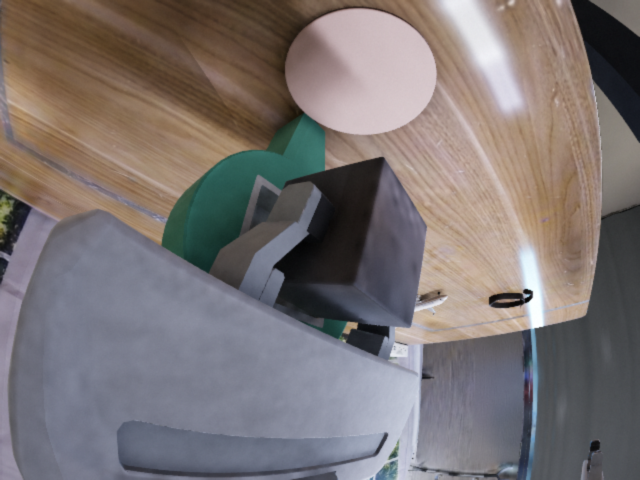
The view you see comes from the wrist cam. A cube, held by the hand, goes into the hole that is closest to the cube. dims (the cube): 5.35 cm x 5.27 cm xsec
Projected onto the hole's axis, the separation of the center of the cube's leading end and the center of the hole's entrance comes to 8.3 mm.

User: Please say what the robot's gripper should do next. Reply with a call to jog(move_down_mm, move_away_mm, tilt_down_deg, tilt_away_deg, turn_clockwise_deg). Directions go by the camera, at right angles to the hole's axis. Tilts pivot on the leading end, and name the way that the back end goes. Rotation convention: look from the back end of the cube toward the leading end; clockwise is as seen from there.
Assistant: jog(-0.8, 0.5, -10, 2, -4)
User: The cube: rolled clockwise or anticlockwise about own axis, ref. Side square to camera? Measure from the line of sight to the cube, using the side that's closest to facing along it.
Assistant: clockwise
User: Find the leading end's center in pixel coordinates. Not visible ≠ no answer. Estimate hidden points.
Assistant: (301, 252)
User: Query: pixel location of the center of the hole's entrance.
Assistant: (290, 253)
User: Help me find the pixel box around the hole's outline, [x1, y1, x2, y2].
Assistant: [235, 184, 329, 319]
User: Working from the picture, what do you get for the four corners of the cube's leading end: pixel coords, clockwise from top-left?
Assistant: (285, 180), (341, 233), (316, 317), (244, 278)
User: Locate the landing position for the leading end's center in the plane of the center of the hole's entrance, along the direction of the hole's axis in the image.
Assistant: (290, 255)
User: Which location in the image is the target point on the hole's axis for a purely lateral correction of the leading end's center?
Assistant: (301, 250)
